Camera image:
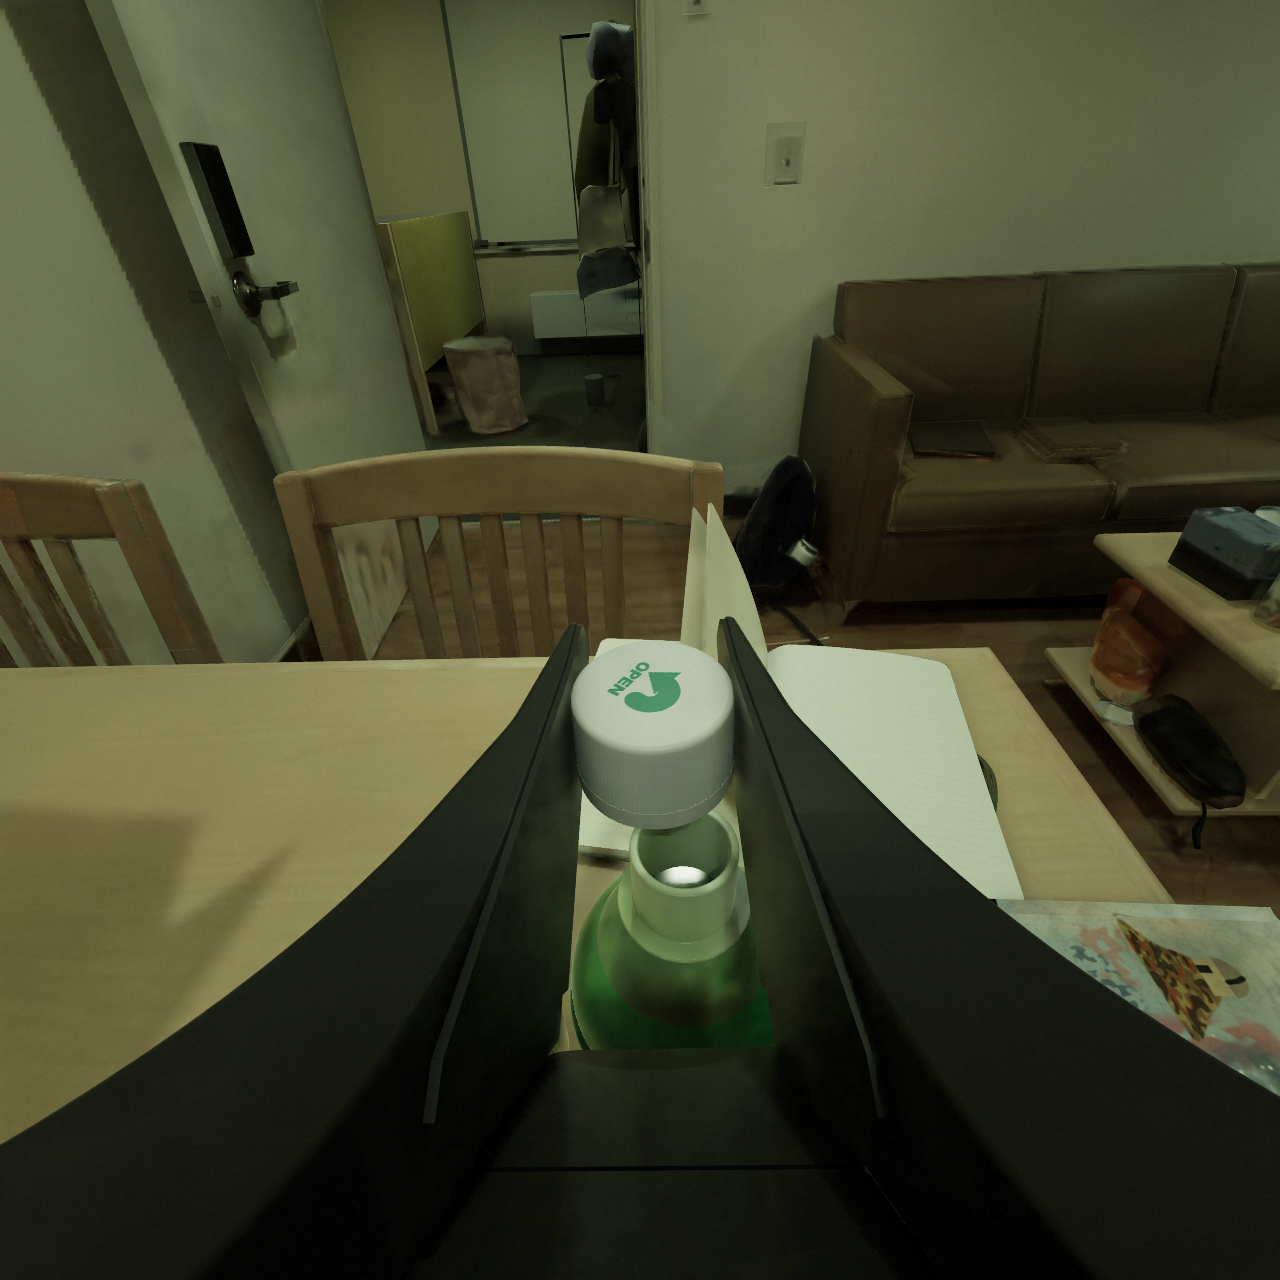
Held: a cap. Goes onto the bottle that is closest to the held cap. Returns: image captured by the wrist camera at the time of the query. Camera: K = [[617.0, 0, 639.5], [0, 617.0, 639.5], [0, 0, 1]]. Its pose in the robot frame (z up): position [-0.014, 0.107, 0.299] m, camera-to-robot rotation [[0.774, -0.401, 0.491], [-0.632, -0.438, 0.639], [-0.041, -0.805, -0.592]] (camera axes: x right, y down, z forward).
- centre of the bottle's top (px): [683, 845]
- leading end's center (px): [655, 764]
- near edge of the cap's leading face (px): [655, 830]
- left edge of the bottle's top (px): [628, 845]
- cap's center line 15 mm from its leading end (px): [652, 710]
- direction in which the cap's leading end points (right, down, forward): [0.05, 0.78, 0.62]
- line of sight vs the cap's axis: 40°
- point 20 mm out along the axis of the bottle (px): [684, 787]
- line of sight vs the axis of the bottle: 35°
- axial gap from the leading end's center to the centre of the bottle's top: 28.3 mm
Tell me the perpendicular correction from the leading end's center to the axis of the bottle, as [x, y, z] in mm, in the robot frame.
[5.0, -3.0, 0.0]
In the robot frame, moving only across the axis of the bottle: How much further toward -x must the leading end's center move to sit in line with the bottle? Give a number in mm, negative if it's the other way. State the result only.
-5.0
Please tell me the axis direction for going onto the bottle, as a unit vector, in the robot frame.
[0.00, 0.00, -1.00]
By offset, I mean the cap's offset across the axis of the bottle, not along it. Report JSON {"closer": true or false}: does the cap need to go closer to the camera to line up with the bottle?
{"closer": false}
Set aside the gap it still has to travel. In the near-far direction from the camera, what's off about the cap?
It's too near the camera.
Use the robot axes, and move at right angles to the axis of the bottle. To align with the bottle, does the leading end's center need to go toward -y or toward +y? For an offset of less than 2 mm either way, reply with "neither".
-y
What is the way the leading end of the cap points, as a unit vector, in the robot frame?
[0.03, 0.02, -1.00]
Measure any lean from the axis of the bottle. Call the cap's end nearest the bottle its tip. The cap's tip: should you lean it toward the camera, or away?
toward
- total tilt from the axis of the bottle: 2°
